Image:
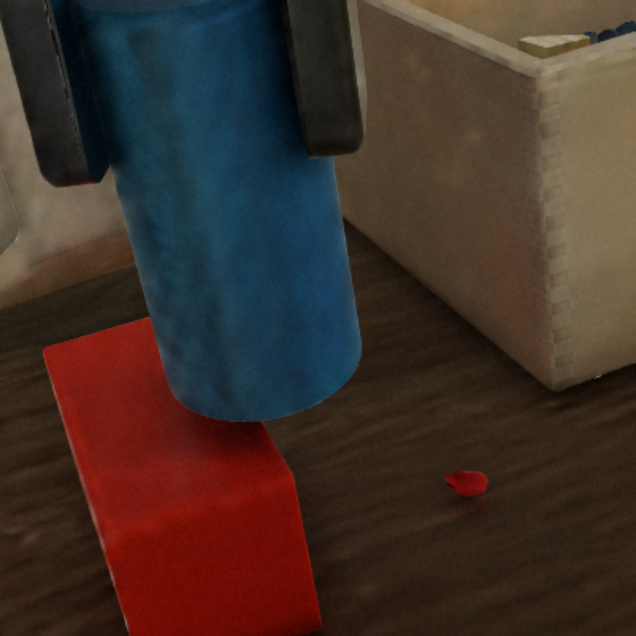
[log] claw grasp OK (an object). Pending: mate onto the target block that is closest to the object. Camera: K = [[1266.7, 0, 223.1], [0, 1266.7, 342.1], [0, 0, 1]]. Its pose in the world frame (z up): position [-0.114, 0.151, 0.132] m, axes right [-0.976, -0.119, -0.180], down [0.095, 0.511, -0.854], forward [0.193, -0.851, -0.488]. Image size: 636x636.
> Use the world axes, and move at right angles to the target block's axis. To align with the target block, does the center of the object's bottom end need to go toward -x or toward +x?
+x
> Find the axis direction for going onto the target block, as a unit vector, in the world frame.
[0.00, 0.00, -1.00]
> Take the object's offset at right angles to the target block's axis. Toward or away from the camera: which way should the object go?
Away from the camera
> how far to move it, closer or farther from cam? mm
farther, 6 mm
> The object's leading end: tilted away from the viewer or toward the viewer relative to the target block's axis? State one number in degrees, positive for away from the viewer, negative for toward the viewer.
4
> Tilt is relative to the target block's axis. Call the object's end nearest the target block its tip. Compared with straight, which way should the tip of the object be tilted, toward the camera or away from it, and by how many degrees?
Toward the camera, 4°
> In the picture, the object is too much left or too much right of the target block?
Too much right
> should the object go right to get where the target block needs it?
no
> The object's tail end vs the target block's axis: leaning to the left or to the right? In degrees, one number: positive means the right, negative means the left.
-1
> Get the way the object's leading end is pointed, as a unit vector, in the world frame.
[0.01, -0.07, -1.00]
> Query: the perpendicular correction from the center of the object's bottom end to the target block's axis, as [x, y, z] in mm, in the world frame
[18.9, -2.0, 0.0]
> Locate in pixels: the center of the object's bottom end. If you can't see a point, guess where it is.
(264, 362)
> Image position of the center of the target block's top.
(152, 402)
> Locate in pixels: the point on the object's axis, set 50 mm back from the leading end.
(199, 46)
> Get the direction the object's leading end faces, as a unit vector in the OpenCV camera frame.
[0.18, 0.81, 0.55]
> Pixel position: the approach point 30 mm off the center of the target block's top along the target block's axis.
(109, 229)
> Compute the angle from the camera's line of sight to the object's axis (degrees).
55°
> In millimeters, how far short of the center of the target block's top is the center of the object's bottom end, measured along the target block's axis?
6 mm
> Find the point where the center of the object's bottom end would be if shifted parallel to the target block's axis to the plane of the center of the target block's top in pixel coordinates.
(271, 398)
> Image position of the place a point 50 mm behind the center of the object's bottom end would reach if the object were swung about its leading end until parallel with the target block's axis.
(200, 36)
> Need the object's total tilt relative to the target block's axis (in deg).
4°
